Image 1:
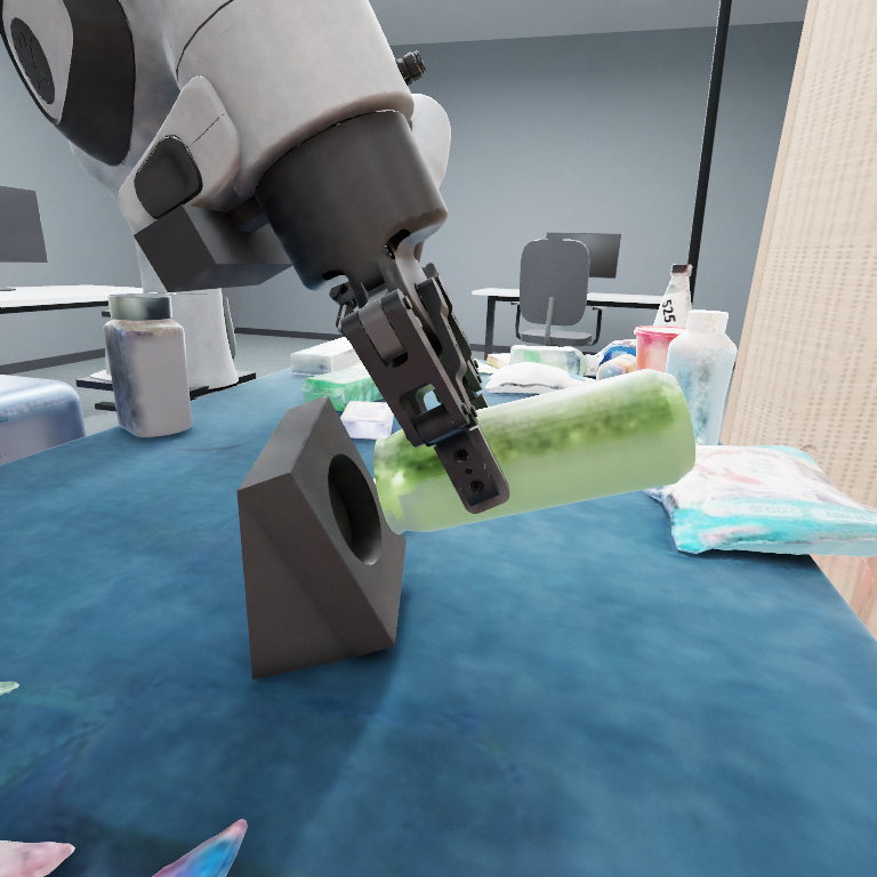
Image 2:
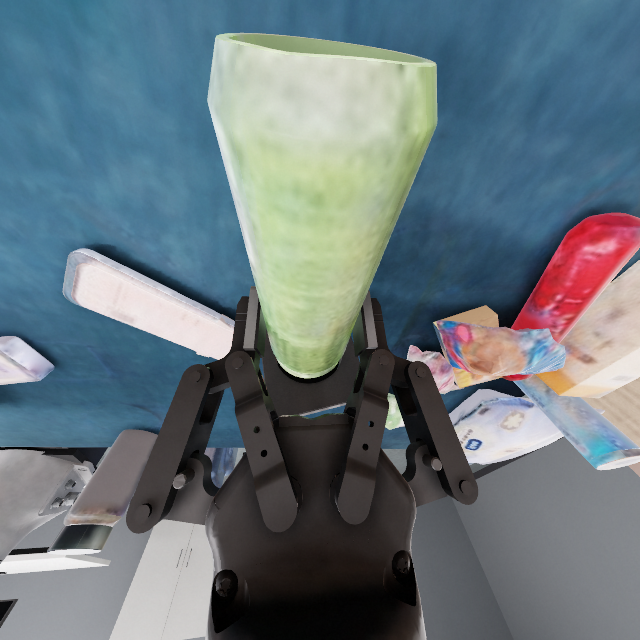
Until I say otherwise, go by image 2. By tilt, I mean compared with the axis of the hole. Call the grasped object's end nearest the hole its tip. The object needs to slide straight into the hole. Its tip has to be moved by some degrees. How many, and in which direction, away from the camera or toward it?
7 degrees, away from the camera.
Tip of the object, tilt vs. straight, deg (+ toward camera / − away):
7°
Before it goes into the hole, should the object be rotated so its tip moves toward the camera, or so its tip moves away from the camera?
It should be rotated so its tip moves away from the camera.
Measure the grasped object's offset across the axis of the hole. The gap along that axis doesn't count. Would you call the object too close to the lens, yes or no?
Yes
